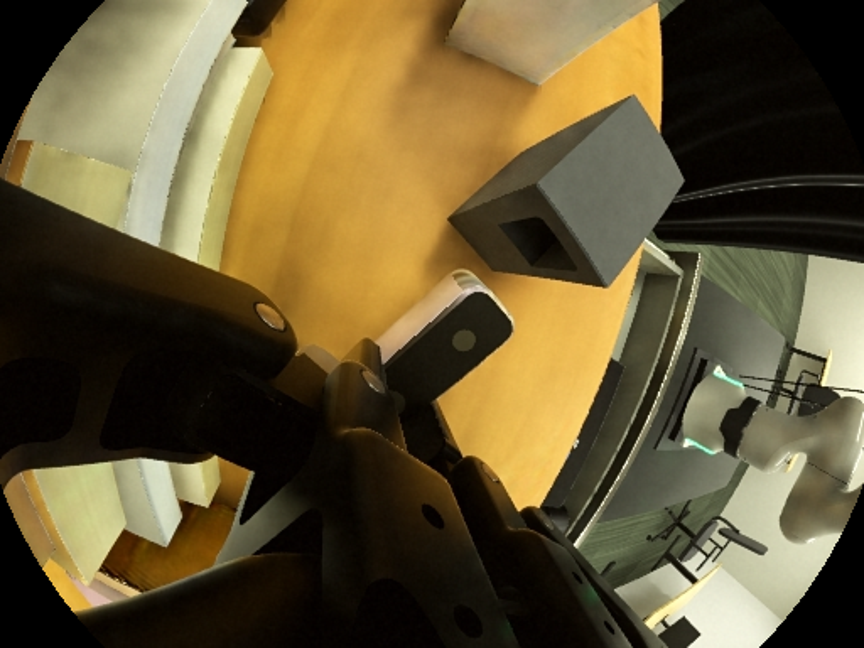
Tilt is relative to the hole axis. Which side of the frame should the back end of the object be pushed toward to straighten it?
Right

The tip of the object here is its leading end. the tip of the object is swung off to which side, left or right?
right

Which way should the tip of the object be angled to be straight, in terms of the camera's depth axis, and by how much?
Away from the camera, 11°

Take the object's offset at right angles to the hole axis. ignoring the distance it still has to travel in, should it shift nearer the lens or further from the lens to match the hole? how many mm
further from the lens, 2.3 mm
